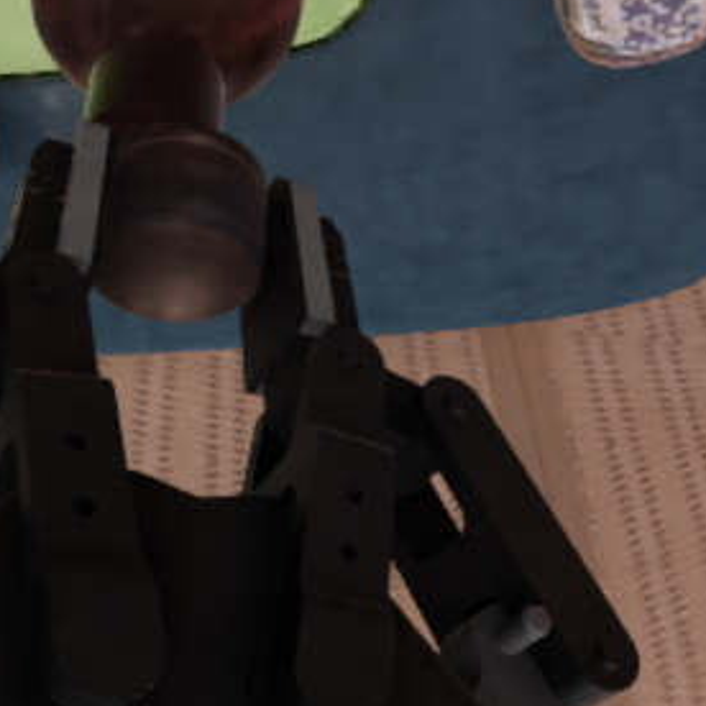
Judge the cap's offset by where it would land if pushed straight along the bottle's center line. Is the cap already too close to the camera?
No
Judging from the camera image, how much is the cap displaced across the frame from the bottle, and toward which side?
6.5 mm toward the right
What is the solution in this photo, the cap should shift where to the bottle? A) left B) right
A
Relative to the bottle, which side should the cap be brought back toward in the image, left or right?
Left
